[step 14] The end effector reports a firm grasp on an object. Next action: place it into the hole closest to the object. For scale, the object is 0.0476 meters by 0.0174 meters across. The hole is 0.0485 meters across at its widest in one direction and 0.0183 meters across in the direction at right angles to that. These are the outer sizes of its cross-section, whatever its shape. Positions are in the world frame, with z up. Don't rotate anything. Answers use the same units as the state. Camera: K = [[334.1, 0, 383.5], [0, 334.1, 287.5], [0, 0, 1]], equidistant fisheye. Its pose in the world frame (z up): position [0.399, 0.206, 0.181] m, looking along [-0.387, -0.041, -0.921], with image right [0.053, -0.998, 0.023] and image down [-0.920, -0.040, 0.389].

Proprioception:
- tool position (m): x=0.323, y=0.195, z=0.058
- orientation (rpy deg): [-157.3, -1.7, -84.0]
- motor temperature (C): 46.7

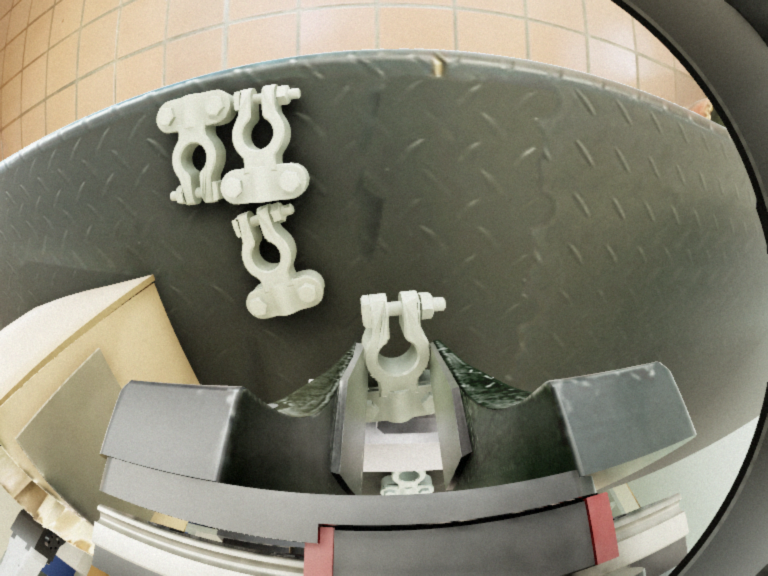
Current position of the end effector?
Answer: x=0.323, y=0.195, z=0.058
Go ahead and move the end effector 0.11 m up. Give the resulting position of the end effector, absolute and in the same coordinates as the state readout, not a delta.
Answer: x=0.323, y=0.195, z=0.168
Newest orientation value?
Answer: [-157.3, -1.7, -84.0]
